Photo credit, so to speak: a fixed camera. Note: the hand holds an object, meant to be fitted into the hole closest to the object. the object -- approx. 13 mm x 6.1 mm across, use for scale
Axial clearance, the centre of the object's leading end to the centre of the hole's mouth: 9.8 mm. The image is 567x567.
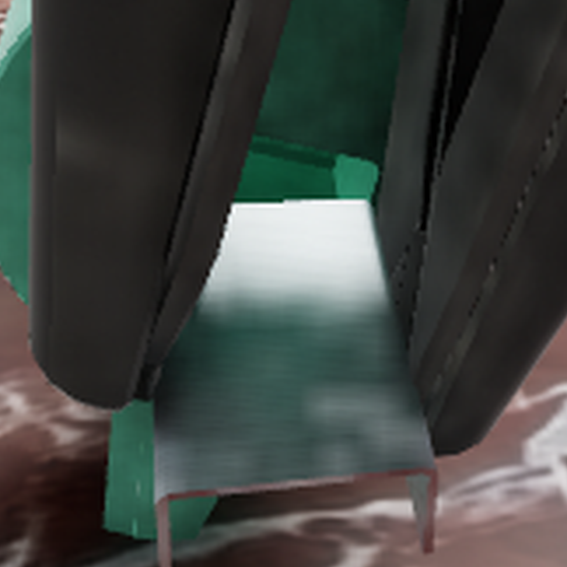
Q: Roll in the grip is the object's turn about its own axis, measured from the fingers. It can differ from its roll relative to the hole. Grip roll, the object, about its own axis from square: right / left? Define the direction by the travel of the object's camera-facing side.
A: left

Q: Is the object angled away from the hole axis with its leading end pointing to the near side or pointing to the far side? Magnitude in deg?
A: near side, 5°

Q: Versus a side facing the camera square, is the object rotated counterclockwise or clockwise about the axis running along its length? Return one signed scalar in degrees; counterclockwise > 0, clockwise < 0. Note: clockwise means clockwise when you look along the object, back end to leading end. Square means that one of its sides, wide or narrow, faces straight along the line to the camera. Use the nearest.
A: -6

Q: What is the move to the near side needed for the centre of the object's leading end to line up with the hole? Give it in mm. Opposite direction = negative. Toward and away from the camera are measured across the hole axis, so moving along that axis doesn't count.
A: -1.7

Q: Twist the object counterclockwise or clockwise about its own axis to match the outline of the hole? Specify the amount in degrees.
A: clockwise, 15°

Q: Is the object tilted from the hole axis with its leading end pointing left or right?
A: left

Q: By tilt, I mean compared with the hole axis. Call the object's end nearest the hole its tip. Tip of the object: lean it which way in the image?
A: Right

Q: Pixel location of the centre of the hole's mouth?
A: (255, 191)

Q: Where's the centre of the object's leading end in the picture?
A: (263, 245)

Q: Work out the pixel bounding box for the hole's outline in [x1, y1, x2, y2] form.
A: [124, 111, 382, 264]

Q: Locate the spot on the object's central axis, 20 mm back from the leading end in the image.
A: (294, 479)

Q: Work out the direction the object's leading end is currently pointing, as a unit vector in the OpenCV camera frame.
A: [-0.29, -0.58, 0.76]

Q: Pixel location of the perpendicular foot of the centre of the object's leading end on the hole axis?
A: (260, 269)

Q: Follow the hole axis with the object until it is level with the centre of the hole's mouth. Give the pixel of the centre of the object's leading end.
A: (258, 169)
